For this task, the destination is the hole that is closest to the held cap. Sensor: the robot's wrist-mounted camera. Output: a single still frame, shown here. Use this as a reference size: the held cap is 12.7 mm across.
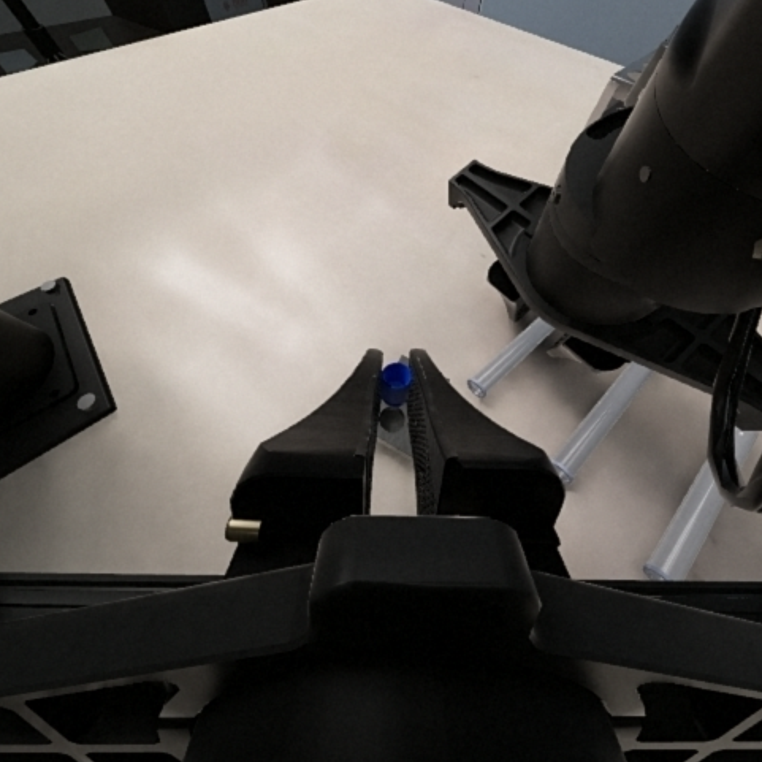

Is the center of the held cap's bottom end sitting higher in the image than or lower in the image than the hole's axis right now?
Lower
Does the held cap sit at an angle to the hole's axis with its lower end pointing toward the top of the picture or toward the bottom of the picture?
Down
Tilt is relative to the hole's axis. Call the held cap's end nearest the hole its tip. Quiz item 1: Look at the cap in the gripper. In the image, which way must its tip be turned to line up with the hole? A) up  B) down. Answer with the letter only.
A
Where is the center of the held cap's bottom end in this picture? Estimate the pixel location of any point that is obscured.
(394, 397)
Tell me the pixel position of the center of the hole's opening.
(392, 418)
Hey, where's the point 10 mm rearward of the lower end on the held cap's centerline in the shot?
(396, 383)
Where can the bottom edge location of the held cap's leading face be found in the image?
(394, 409)
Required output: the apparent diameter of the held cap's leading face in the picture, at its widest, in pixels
26
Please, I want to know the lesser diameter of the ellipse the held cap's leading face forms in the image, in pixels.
23
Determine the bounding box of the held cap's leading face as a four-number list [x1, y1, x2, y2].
[381, 385, 407, 409]
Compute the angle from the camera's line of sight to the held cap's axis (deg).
30
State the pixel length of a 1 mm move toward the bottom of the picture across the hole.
1.9
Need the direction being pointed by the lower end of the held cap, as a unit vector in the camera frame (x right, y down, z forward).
[-0.05, 0.71, 0.71]
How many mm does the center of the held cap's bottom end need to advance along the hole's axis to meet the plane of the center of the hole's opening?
Can't tell exactly when looking along the axis: about 35 to 54 mm. A look from the side would settle it.
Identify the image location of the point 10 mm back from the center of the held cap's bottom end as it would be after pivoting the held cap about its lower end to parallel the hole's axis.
(395, 389)
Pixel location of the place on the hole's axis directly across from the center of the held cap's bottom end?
(394, 393)
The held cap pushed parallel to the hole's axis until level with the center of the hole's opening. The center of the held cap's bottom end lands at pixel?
(392, 421)
